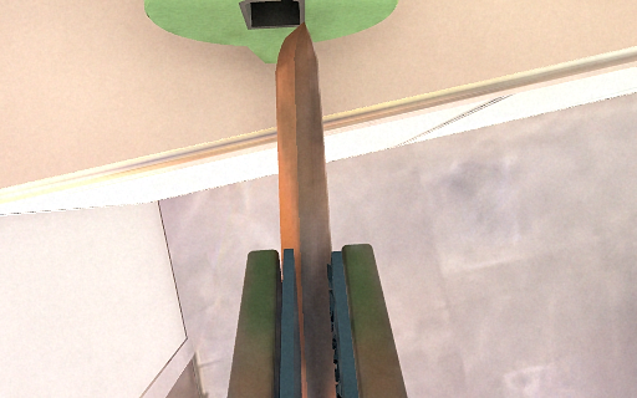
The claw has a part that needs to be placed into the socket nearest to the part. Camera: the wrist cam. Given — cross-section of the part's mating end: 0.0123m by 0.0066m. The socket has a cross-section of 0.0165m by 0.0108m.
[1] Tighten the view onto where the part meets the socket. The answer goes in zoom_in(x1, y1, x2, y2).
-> zoom_in(180, 0, 450, 270)
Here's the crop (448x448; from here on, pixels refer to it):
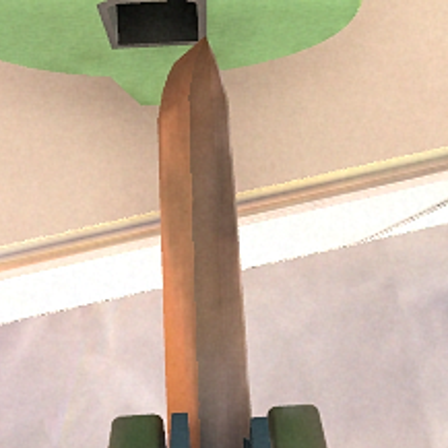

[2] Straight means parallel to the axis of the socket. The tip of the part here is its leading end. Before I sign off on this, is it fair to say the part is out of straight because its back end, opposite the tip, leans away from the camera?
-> No

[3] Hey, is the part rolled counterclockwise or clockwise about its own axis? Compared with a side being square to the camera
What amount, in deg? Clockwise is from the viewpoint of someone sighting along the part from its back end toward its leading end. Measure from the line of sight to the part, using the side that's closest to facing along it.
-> clockwise, 22.4 degrees

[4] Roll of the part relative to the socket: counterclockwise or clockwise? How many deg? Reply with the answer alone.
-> clockwise, 22.5 degrees

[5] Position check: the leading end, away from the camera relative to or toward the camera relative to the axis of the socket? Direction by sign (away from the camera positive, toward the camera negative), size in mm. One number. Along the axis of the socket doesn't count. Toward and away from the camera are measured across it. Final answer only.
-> 0.5

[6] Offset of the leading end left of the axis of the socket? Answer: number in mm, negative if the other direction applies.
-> -4.1

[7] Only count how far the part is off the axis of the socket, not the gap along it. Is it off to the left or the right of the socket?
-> right

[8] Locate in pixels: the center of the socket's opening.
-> (155, 23)

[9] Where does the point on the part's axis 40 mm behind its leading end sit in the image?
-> (206, 364)

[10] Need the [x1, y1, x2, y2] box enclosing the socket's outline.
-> [106, 0, 198, 45]

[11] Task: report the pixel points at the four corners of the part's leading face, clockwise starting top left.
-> (167, 63), (202, 32), (213, 33), (178, 64)

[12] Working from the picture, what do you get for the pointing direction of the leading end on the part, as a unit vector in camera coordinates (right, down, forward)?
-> [-0.05, -1.00, 0.02]

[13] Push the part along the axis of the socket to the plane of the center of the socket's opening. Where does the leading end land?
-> (188, 23)
